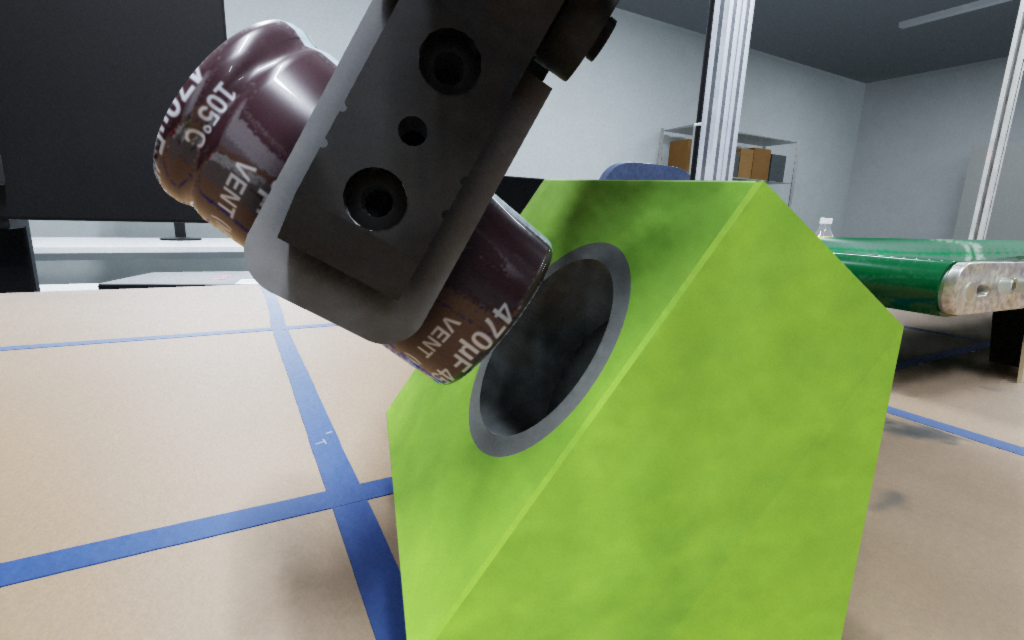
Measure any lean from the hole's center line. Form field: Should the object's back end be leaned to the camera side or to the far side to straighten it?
The back end should be leaned 8° to the camera side.
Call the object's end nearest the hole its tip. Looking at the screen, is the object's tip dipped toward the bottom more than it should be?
Yes
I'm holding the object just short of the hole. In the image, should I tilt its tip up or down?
Up
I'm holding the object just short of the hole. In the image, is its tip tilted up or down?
Down
